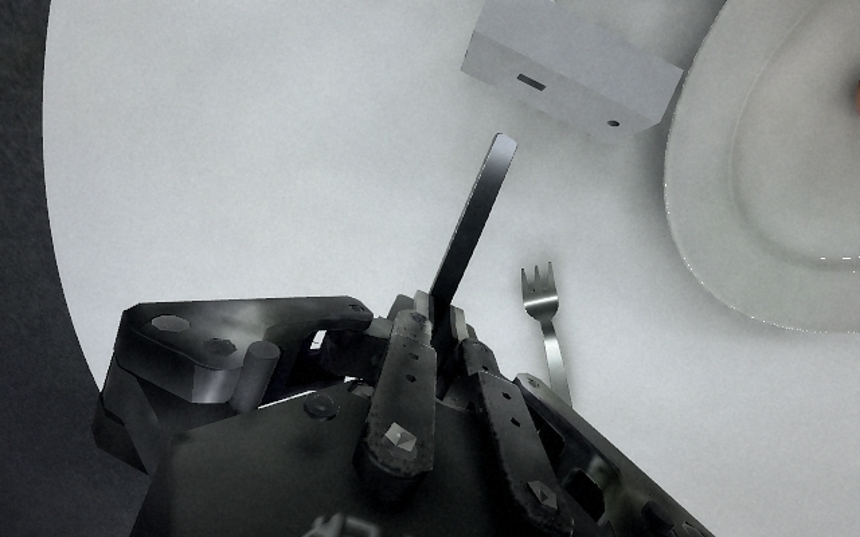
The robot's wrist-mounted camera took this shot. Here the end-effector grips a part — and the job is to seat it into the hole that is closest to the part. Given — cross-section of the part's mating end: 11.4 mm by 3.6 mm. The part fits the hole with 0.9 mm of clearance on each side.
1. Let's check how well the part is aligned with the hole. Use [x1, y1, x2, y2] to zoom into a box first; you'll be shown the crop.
[390, 30, 610, 250]
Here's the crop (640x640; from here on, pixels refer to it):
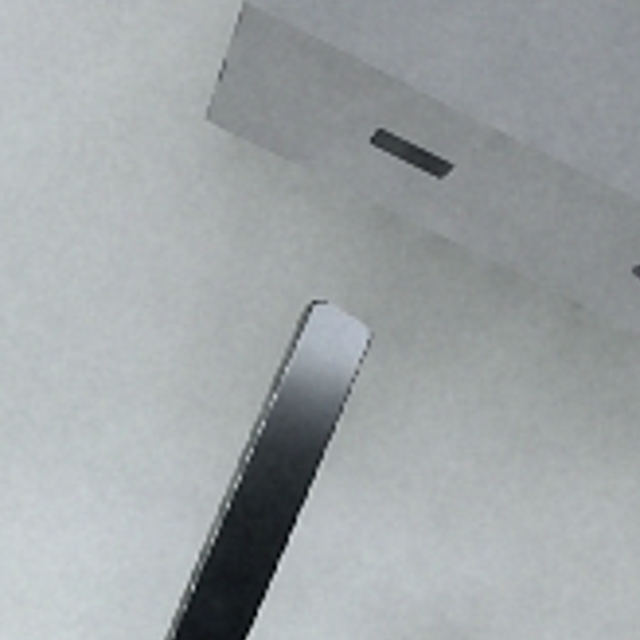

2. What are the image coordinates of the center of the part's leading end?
x=341, y=315

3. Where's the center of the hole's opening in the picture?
x=410, y=154

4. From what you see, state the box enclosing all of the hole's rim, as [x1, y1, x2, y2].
[367, 127, 455, 180]

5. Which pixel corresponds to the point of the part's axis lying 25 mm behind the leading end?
x=276, y=467

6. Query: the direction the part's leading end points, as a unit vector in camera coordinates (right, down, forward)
[0.40, -0.92, 0.00]

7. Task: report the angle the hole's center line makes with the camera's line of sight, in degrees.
62

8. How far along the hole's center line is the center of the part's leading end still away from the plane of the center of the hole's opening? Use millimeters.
28 mm

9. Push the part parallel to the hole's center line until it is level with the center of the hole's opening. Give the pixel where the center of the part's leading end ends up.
x=416, y=142

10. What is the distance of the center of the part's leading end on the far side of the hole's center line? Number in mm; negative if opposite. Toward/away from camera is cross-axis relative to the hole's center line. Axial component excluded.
-4

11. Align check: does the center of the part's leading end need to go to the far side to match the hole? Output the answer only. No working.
Yes

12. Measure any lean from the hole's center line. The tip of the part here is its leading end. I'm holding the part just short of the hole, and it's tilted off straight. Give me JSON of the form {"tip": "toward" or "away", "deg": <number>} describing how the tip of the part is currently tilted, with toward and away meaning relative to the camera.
{"tip": "away", "deg": 3}

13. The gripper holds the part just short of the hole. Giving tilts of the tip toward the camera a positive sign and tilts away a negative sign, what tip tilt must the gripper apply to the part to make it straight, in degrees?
+3°
